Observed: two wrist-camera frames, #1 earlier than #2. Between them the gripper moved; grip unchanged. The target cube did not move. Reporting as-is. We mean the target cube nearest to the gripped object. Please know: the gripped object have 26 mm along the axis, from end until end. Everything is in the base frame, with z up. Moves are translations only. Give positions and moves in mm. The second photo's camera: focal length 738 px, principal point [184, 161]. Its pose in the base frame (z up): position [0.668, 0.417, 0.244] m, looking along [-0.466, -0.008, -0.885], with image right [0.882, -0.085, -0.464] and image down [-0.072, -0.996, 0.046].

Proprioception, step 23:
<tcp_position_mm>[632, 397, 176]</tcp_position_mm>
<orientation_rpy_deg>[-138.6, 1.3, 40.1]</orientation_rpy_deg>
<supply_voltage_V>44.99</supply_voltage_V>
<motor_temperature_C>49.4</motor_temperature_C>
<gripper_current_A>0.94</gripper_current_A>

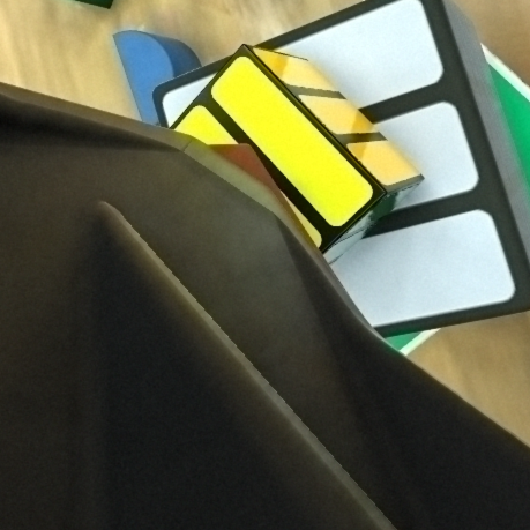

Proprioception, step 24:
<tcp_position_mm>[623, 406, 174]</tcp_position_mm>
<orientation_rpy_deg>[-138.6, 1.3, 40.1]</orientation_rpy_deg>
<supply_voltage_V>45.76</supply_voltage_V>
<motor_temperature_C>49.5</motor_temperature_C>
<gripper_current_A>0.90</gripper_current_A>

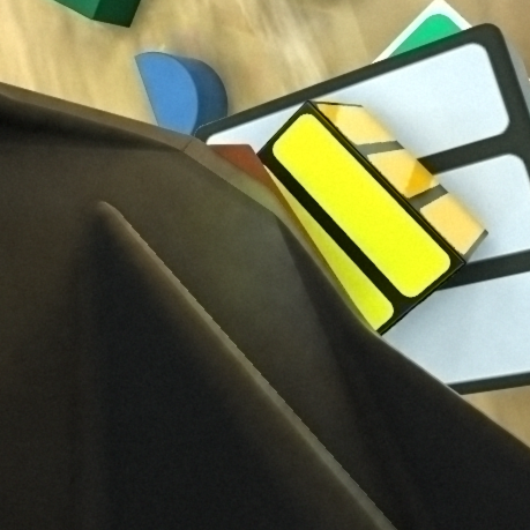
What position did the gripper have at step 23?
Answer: [632, 397, 176]

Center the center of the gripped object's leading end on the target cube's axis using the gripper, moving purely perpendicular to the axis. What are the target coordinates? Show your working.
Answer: Now at [623, 406, 174]
Move by [8, 2, 0]
x: 623 + 8 = 631
y: 406 + 2 = 408
z: 174 + 0 = 174
=> [631, 408, 174]

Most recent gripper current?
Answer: 0.90 A
